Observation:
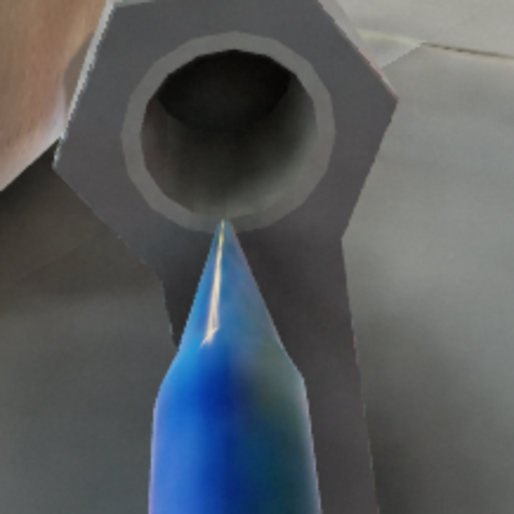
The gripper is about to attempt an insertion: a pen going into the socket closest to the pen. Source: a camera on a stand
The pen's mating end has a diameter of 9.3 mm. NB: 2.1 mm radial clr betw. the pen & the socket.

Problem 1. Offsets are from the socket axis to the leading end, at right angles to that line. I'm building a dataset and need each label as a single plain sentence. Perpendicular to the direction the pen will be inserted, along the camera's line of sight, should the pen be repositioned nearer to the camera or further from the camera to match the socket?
It should be repositioned nearer to the camera.
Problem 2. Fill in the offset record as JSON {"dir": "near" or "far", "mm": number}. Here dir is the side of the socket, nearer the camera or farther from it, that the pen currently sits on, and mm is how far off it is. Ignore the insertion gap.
{"dir": "far", "mm": 7}
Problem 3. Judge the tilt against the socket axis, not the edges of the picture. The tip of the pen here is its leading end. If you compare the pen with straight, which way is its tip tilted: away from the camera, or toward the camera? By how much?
Toward the camera, 11 degrees
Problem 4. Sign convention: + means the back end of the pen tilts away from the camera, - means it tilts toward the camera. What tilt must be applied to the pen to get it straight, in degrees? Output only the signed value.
-11
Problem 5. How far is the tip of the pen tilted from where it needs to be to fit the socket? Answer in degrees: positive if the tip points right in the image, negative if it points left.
+2°
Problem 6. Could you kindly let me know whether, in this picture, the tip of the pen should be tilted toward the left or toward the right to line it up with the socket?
The tip should be tilted toward the left.
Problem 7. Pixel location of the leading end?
(224, 227)
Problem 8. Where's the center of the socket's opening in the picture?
(230, 134)
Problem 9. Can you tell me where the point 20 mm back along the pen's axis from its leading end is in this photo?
(234, 430)
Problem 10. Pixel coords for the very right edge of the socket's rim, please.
(318, 122)
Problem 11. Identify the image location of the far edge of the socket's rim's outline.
(239, 217)
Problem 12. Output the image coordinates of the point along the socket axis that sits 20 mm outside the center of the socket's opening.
(245, 253)
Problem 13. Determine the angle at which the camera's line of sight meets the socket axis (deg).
21 degrees
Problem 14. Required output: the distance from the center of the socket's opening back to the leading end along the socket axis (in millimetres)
1 mm
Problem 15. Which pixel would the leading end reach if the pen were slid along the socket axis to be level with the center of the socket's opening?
(223, 220)
